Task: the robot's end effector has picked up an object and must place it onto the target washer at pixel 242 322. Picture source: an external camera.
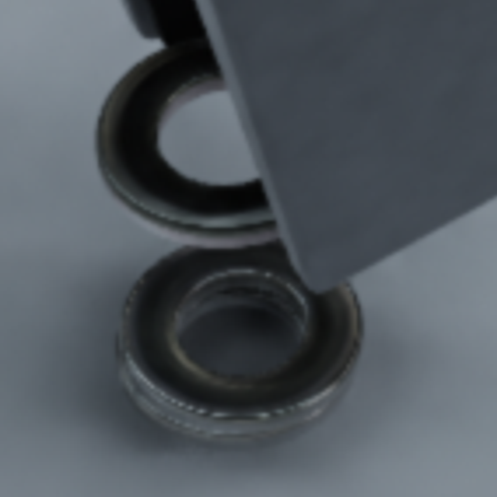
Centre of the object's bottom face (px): (230, 145)
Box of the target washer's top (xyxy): [119, 230, 363, 419]
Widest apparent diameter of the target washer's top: 244 px
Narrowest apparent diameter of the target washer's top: 187 px
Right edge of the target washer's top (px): (364, 317)
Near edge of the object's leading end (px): (234, 249)
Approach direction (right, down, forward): [-0.11, 0.63, 0.77]
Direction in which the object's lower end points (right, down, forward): [-0.05, 0.58, 0.81]
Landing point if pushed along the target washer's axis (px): (237, 330)

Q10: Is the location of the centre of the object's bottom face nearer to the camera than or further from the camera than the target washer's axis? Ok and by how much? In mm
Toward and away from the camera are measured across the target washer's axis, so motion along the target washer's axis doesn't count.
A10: Nearer, 1 mm

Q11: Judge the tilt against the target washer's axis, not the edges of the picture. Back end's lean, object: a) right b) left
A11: b

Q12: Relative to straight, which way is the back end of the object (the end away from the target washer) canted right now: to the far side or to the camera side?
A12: Camera side
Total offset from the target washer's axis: 1 mm
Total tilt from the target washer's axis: 5°
